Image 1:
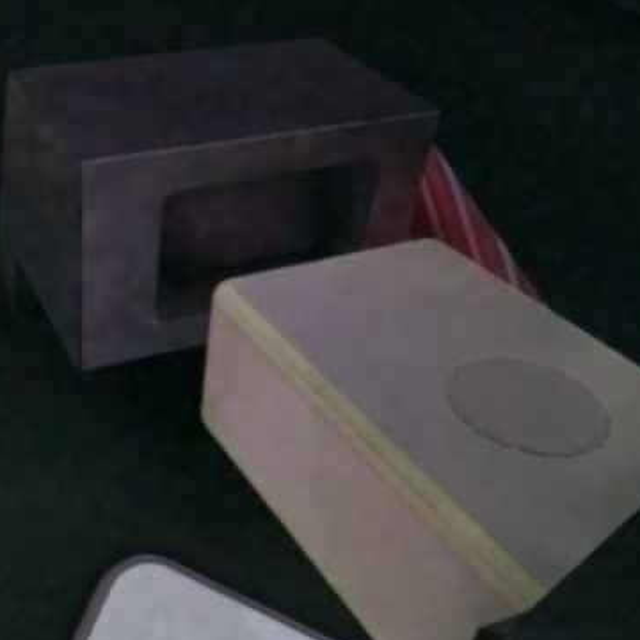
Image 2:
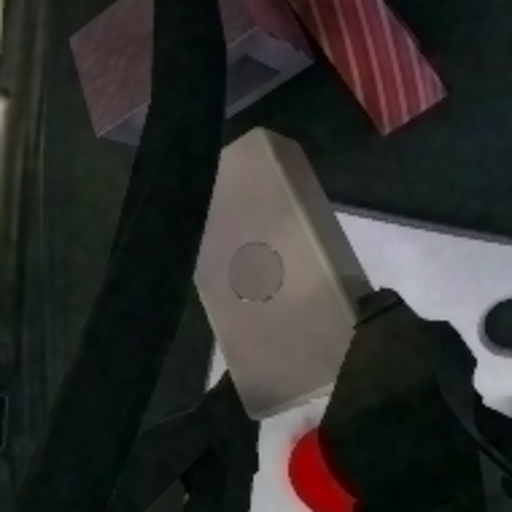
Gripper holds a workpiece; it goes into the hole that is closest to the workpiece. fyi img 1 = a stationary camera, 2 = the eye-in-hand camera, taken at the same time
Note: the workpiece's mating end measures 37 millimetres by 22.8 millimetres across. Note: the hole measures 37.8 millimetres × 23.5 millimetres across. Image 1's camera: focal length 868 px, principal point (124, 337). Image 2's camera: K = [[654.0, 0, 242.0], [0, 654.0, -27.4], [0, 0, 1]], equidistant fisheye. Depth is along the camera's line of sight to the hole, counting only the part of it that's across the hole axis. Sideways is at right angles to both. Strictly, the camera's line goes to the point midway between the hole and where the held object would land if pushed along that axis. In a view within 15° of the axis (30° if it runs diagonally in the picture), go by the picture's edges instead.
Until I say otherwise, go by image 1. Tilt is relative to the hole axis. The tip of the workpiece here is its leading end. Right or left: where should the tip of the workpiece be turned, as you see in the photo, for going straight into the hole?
right
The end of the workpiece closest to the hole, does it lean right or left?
It leans left.
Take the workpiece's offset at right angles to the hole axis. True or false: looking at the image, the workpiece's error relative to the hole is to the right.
False
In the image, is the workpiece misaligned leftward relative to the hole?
Yes
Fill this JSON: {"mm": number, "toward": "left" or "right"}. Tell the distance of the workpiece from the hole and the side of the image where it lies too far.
{"mm": 3.4, "toward": "left"}
